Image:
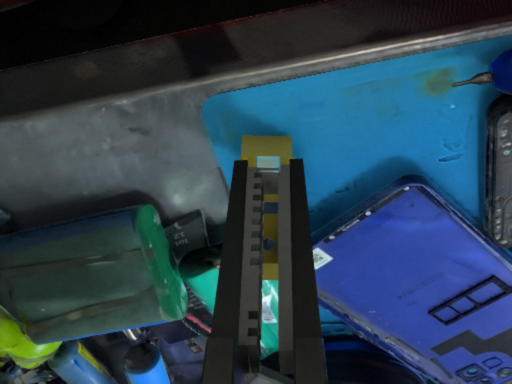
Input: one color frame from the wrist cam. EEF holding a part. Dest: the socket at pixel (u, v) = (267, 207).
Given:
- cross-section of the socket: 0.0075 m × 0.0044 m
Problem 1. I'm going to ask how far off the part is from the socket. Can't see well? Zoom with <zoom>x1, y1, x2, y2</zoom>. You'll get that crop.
<zoom>190, 140, 330, 280</zoom>
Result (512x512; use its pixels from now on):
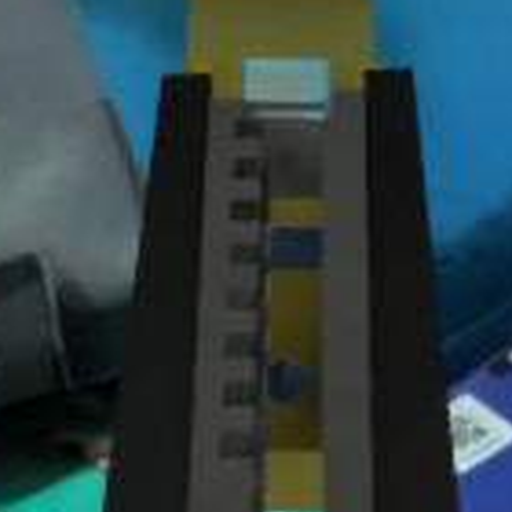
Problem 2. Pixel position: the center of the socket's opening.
(285, 247)
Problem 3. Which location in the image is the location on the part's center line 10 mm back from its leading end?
(295, 102)
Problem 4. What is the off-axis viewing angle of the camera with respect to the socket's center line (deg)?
33°
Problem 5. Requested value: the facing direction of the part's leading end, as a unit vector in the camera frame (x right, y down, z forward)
[0.00, 0.57, 0.82]
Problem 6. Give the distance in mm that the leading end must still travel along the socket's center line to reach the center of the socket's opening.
21.9 mm
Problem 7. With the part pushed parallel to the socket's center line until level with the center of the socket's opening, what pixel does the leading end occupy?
(284, 331)
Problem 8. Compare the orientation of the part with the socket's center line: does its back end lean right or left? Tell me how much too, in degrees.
Left, 1°
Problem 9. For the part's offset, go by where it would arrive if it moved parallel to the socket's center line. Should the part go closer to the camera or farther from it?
Farther
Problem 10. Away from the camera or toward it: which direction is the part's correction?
Away from the camera.
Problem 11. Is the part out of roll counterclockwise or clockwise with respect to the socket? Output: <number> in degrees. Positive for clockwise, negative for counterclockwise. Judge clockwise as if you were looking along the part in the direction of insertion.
0
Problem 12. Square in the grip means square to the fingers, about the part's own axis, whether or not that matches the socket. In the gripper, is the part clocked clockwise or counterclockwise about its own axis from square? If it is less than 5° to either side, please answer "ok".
ok
